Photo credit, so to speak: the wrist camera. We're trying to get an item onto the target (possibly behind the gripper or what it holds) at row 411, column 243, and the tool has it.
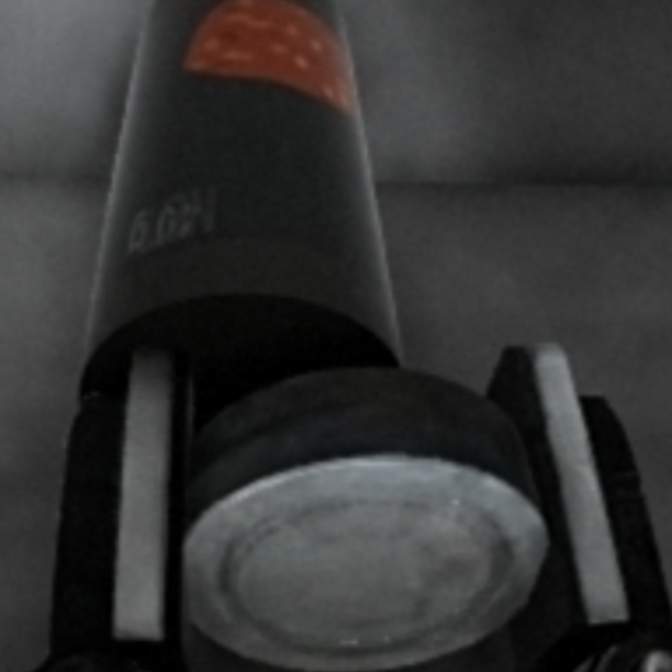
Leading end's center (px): (353, 492)
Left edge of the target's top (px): (79, 416)
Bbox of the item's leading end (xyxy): [178, 367, 525, 587]
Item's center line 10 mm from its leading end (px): (361, 562)
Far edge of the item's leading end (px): (354, 587)
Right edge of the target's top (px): (409, 401)
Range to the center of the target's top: 11.6 cm
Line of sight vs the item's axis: 51°
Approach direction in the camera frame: [-0.10, -0.60, 0.79]
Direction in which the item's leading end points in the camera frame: [-0.09, -0.53, 0.84]
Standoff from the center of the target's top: 1.13 cm
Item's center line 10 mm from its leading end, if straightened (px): (362, 567)
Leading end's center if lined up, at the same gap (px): (244, 488)
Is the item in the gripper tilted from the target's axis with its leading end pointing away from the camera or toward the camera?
Away
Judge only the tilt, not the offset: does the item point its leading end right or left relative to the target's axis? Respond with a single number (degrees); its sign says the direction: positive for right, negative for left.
0
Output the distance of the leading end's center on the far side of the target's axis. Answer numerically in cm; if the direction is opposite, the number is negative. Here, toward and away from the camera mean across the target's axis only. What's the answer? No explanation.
0.22
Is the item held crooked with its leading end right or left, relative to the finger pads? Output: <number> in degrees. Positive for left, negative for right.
-1
